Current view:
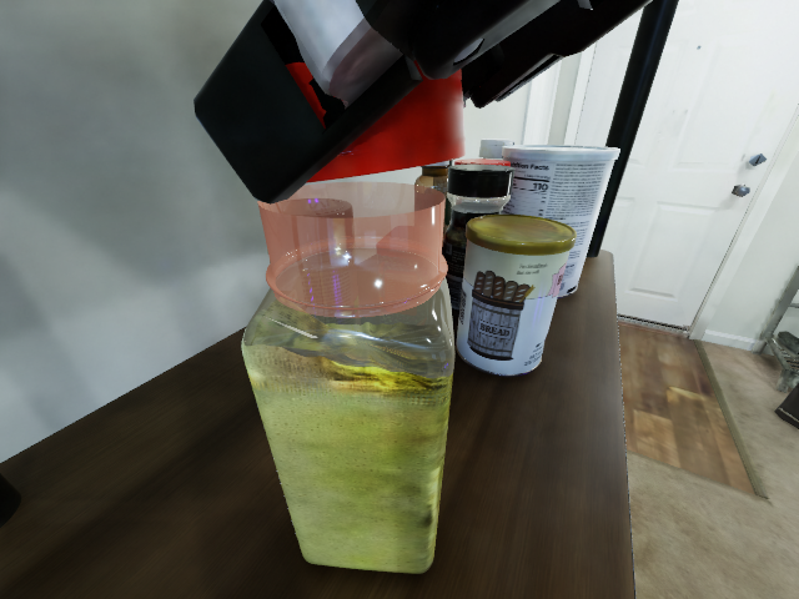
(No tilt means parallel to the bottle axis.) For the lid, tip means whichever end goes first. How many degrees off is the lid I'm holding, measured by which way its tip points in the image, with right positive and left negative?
7°
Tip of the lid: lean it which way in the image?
Left
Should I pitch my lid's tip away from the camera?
Yes.
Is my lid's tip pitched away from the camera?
No.
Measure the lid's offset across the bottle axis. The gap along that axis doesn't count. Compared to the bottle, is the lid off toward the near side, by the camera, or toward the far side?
Toward the far side, 4.7 mm.
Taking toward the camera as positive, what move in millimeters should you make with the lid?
4.7 mm
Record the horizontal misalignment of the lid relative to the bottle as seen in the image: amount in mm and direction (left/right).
2.5 mm right
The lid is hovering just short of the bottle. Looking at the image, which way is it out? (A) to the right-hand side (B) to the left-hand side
A
